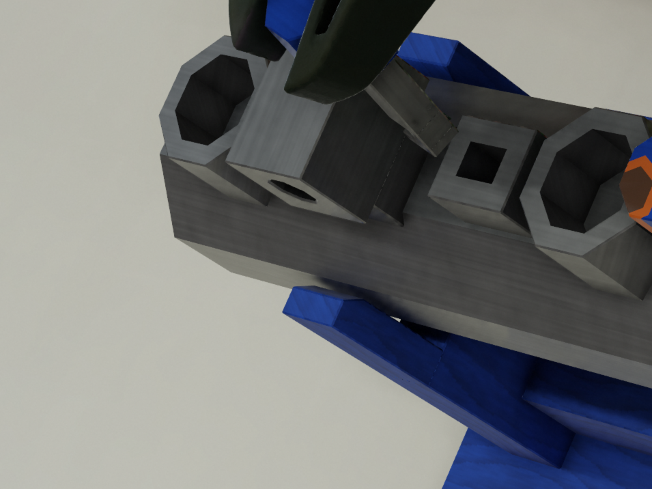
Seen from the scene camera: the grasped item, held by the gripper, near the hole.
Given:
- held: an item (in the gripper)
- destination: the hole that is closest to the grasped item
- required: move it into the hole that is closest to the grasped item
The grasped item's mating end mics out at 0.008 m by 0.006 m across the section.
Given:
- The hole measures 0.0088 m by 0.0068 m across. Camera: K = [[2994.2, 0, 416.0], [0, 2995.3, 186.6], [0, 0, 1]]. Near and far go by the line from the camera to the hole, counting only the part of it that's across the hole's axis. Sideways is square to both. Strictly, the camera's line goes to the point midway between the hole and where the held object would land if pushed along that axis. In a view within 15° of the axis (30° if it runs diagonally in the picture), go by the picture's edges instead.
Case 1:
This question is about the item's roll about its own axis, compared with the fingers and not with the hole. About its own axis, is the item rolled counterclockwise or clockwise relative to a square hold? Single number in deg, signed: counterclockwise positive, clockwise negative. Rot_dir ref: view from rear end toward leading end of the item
3
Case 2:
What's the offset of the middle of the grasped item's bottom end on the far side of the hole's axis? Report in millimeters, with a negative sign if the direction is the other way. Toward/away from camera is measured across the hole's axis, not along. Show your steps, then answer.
Leading end at [434, 135], hole at [481, 162]
Gap along the axis ≈ 15.4 mm
Pushed straight in, it lands at [486, 173]
Its miss has a component of 10.8 px toward the camera
Scale that way ≈ 4.11 px/mm
Offset = 10.8 / 4.11 = 2.6 mm
Final answer: -2.6
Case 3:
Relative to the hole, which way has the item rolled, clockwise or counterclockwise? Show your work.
Across its leading end, its midline runs from [422, 148] to [446, 122]
Matched to the hole, that would run from [426, 150] to [442, 120]
So it's rolled about 17° clockwise
Final answer: clockwise
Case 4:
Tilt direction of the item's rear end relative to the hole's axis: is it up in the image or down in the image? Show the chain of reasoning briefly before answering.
Leading end at [434, 135]
10 mm back along its center line: [406, 103]
If it were straight, that would be at [399, 110]
The difference has a component of 9.0 px up in the image
At about 6.02 px/mm, that's 9.0 / 6.02 = 1.5 mm
Its rear end leans asin(1.5 / 10) = 9° that way, so its leading end points down in the image
Final answer: up
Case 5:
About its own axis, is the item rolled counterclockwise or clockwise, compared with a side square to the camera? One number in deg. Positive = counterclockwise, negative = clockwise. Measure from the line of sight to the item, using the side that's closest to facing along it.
9
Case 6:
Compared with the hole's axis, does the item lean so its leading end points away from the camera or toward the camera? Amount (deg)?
away, 1 degree
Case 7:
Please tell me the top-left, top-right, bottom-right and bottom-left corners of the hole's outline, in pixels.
[470, 141], [507, 148], [491, 184], [455, 176]
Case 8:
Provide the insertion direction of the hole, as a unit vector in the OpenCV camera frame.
[0.59, 0.41, 0.70]
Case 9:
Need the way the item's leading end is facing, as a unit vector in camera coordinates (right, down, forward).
[0.48, 0.52, 0.71]
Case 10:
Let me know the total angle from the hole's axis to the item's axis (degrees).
9 degrees
